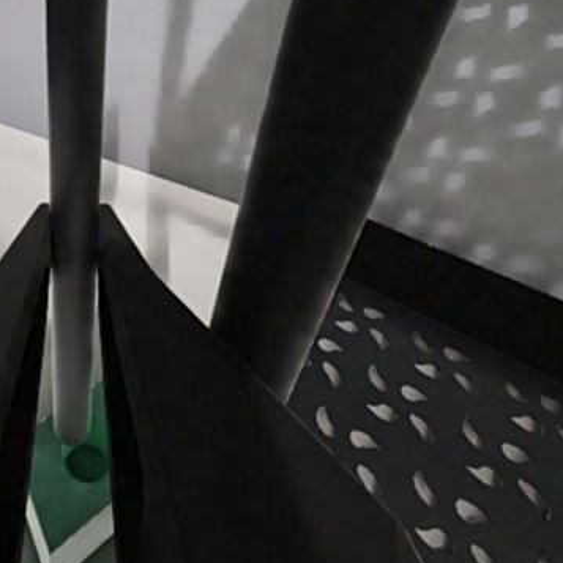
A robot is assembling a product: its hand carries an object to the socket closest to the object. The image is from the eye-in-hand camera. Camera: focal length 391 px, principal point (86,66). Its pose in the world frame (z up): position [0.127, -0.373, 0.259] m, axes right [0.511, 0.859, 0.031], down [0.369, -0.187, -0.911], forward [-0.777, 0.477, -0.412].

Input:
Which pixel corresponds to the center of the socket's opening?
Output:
(87,447)

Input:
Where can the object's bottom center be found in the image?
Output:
(72,424)

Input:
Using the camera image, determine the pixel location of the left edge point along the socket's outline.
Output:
(61,445)

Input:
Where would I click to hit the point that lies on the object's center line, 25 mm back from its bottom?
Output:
(72,379)

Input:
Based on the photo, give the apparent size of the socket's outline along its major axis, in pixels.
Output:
67

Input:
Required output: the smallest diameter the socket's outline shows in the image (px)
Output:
51

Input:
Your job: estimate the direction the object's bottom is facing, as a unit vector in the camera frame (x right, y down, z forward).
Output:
[-0.02, 0.92, 0.39]

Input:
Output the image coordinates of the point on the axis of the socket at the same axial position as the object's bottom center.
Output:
(88,429)

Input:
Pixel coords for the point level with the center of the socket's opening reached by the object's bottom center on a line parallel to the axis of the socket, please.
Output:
(71,442)

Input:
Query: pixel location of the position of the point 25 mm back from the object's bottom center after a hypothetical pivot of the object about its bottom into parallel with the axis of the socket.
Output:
(73,382)

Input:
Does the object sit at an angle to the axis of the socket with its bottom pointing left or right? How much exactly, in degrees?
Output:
1 degree right

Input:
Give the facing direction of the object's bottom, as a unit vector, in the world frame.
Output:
[0.03, 0.00, -1.00]

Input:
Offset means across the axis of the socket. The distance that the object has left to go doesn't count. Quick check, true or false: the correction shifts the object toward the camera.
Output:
True

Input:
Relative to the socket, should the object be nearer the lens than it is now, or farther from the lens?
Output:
Nearer

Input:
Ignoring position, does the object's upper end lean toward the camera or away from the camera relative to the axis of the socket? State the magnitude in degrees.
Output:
1 degree away

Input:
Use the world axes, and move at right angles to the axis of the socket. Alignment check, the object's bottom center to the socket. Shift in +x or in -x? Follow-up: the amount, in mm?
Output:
4.1 mm +x

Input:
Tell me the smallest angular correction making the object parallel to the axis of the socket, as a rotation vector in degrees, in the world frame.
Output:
[0, 2, 0]

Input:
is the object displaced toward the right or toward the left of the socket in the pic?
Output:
toward the left

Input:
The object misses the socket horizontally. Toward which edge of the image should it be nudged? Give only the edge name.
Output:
right

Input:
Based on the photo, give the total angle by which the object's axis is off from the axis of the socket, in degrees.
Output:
2
